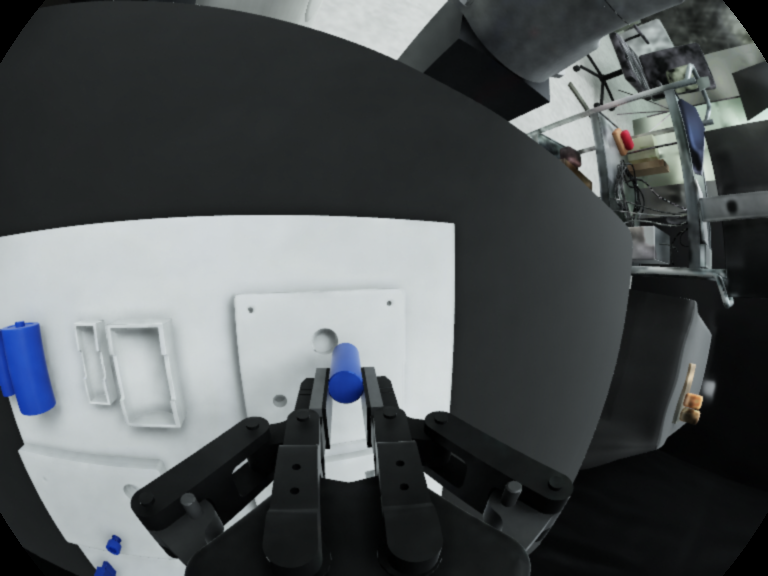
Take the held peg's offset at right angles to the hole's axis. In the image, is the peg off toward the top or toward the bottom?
Bottom

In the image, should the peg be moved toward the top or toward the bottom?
Top

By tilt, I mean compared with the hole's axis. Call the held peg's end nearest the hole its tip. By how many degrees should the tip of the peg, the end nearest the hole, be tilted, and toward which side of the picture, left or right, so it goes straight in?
15.3° to the left

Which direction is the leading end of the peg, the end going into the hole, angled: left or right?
right

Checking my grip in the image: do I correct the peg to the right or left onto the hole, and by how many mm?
Left, 9.1 mm
